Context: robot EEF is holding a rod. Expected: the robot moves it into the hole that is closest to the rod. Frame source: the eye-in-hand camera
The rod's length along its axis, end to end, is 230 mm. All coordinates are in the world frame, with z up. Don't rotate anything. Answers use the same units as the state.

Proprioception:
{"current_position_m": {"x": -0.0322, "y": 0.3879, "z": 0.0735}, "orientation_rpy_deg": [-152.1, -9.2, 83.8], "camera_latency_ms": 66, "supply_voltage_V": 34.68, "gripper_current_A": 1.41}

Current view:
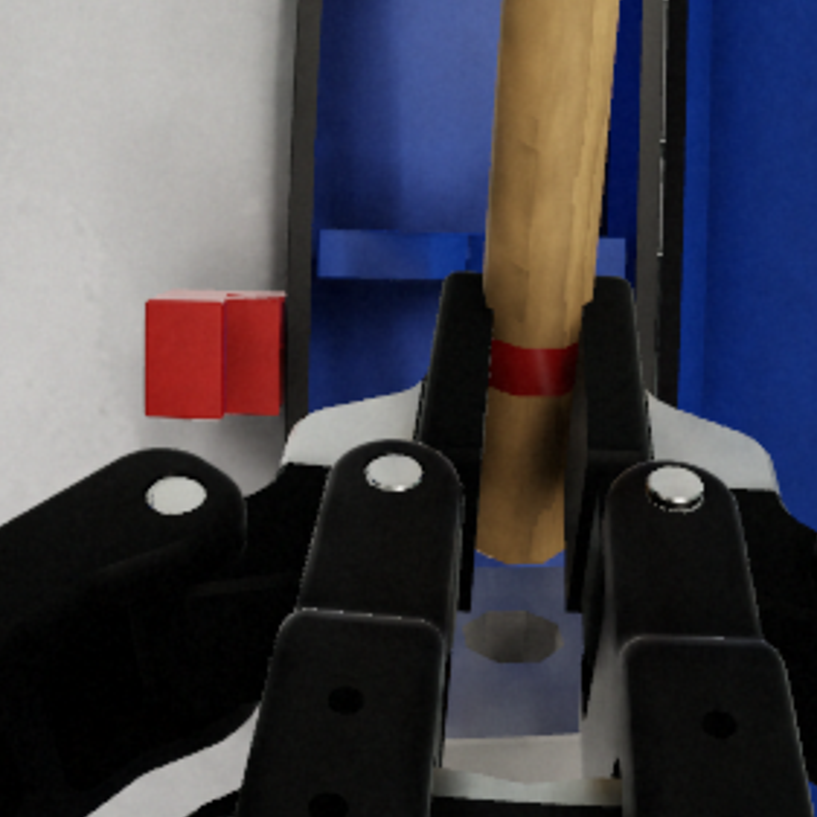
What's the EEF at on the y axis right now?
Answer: 0.3879
